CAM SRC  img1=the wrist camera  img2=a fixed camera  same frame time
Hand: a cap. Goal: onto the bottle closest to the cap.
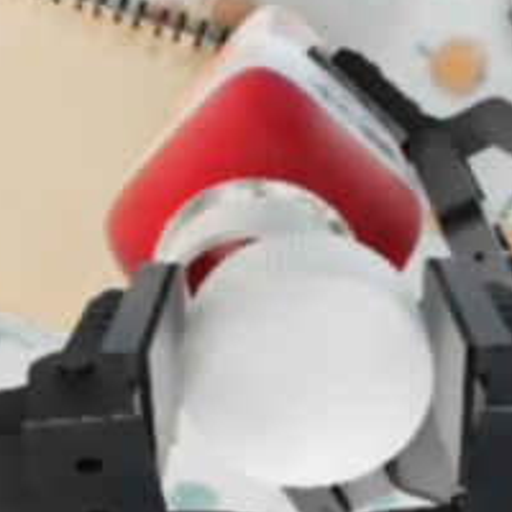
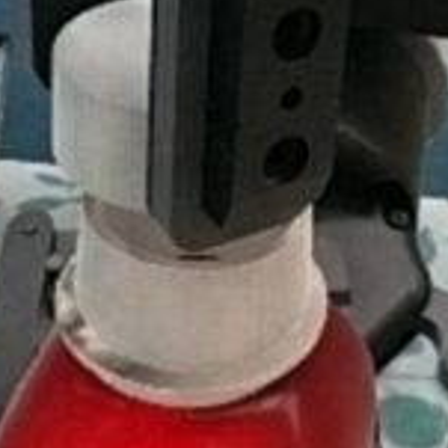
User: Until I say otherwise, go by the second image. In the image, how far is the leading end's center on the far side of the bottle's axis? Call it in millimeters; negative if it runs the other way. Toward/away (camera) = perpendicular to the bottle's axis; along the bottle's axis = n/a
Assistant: 9
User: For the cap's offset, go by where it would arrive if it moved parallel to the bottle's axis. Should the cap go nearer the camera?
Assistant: Yes
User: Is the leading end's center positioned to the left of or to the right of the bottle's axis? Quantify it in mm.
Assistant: 2 mm left
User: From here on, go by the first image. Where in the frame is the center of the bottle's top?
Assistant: (253, 317)
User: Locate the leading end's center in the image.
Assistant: (304, 341)
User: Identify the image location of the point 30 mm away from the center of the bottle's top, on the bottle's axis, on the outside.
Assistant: (244, 401)
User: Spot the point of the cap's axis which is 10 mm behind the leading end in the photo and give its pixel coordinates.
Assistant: (305, 367)
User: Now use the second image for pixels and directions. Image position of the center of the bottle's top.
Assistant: (198, 194)
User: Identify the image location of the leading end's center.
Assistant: (190, 139)
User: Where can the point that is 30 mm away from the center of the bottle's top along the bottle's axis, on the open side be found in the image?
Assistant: (209, 2)
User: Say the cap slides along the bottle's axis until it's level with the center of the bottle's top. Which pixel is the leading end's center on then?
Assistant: (189, 160)
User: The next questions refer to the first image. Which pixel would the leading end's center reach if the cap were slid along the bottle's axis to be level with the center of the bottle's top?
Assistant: (304, 332)
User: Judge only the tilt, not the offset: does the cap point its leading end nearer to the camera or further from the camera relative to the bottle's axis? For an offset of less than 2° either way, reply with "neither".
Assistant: neither
